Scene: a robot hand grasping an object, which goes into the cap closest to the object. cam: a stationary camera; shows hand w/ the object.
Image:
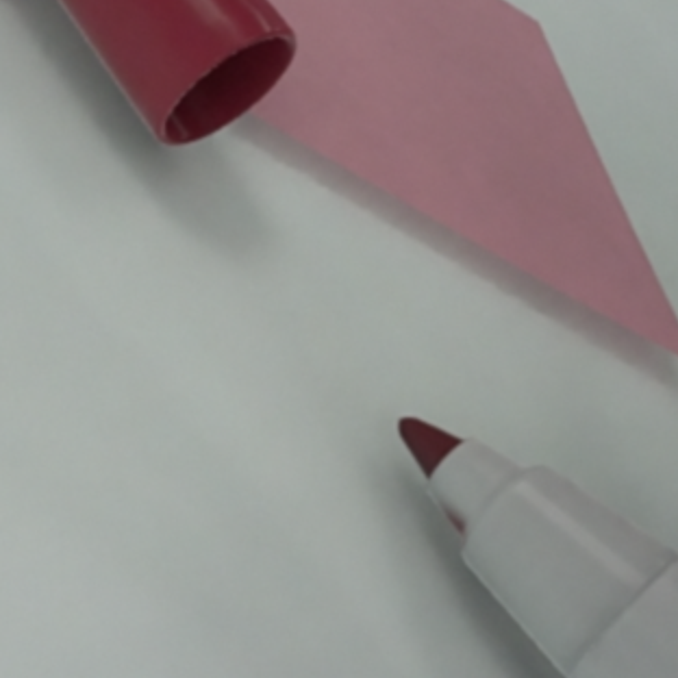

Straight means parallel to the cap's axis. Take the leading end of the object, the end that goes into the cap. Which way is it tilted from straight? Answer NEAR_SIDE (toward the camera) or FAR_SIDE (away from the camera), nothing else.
FAR_SIDE
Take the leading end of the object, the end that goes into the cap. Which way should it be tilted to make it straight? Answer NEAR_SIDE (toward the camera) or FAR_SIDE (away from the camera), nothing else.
NEAR_SIDE
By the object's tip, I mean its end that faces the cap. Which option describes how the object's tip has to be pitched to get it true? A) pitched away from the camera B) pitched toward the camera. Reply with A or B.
B
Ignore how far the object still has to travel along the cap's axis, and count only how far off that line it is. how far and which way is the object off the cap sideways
5.5 mm left
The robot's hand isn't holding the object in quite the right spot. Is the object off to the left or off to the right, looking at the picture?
It's off to the left.
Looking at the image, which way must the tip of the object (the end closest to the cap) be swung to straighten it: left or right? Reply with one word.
right
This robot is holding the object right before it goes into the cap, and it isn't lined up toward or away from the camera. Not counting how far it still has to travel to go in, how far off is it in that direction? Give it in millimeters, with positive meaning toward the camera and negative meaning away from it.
-2.3 mm
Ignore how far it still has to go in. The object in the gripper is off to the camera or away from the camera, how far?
Away from the camera, 2.3 mm.
